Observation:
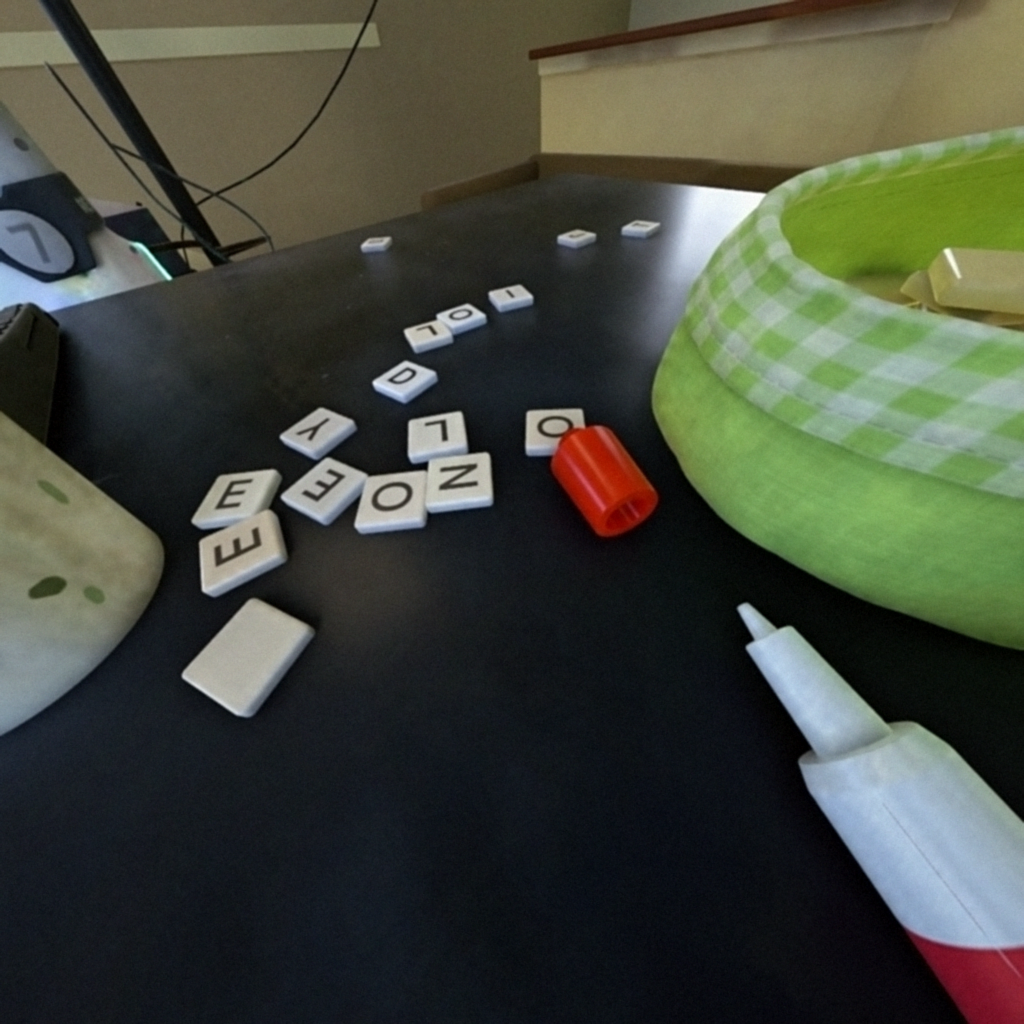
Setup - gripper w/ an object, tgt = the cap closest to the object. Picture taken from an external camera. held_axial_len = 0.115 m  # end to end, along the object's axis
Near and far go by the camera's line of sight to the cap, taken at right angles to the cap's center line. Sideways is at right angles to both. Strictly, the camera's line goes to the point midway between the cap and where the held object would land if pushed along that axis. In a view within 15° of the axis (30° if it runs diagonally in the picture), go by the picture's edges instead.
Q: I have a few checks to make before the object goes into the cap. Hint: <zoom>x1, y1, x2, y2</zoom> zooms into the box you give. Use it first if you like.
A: <zoom>420, 410, 930, 920</zoom>
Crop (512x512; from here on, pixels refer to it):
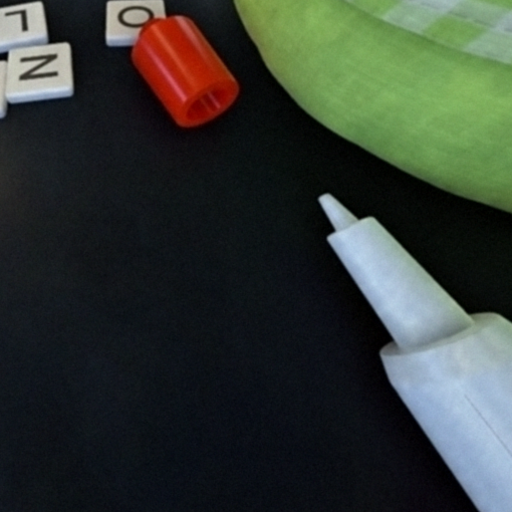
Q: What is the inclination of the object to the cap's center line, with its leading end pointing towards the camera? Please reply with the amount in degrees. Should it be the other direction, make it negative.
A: -1.0
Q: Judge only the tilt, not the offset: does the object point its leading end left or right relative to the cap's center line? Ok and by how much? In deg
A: Right, 0.7°
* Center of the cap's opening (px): (207, 105)
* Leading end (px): (323, 195)
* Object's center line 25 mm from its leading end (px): (454, 357)
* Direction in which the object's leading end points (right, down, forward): [-0.32, -0.73, 0.60]
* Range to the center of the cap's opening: 8.2 cm
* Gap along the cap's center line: 2.7 cm
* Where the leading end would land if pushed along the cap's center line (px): (237, 91)
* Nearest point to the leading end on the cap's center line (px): (285, 212)
